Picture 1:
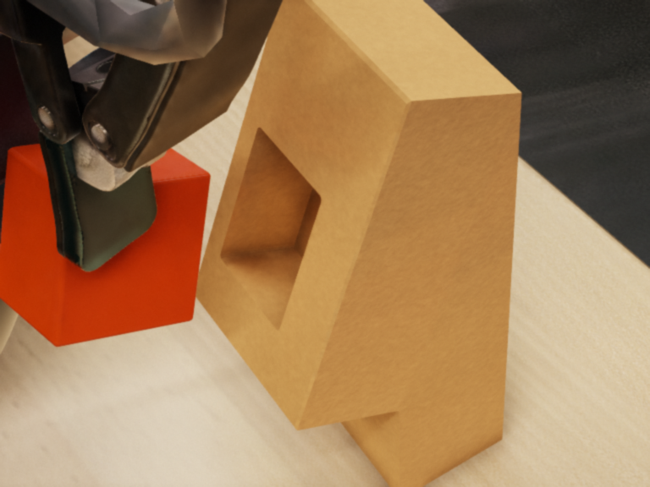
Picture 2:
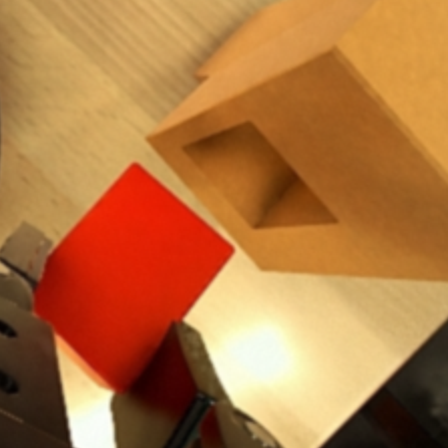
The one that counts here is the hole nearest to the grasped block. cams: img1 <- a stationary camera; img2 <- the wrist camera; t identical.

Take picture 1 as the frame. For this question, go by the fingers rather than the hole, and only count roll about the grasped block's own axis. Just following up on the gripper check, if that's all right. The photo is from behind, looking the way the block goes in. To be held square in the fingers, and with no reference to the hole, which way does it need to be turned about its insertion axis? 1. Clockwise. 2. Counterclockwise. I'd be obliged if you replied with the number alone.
1

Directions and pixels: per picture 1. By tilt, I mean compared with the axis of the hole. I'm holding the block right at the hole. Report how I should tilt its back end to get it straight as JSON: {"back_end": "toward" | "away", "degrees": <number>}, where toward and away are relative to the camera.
{"back_end": "away", "degrees": 3}

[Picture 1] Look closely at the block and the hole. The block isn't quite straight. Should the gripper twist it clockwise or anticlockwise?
clockwise

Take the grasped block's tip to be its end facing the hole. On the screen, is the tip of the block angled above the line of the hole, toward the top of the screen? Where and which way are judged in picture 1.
Yes

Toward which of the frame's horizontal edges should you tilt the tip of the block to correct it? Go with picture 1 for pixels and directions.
Toward the bottom edge

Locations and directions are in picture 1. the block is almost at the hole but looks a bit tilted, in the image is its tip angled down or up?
its tip is angled up.

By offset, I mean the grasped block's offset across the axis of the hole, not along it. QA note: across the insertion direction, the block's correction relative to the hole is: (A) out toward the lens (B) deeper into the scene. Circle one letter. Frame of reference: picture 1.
A

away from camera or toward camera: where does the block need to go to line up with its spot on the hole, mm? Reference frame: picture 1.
toward camera, 6.8 mm

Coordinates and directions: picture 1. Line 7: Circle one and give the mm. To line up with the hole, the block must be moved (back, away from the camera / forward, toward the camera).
Forward, toward the camera, 6.8 mm

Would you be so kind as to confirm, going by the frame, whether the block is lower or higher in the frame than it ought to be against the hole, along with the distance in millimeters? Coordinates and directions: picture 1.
Higher, 3.5 mm
